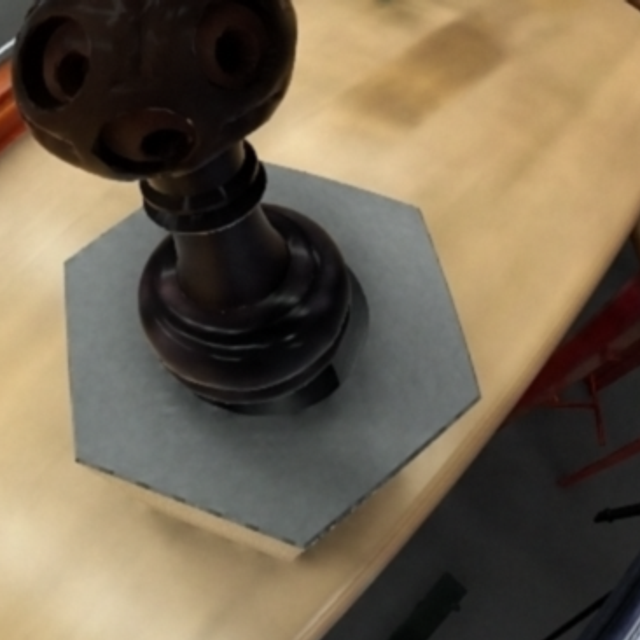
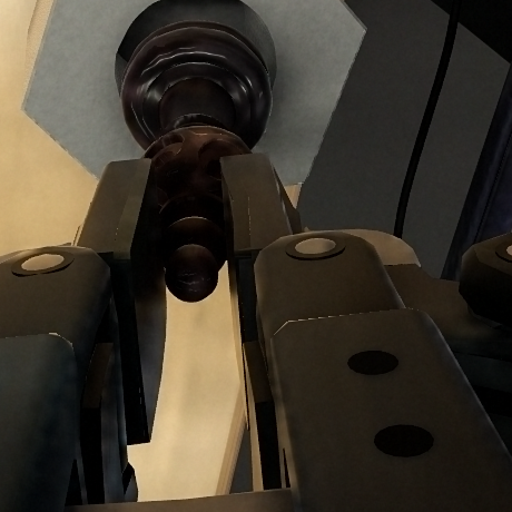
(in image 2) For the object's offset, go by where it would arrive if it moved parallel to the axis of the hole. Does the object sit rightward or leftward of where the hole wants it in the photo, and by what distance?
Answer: Leftward, 1.2 mm
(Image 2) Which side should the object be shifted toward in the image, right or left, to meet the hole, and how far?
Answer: Right, 1.2 mm
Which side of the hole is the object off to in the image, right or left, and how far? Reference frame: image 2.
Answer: Left, 1.2 mm
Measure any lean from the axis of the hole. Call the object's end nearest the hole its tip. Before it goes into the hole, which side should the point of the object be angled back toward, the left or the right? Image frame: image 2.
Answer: It should be angled back toward the left.
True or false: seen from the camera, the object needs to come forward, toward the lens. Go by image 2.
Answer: True
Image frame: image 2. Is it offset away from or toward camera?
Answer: Away
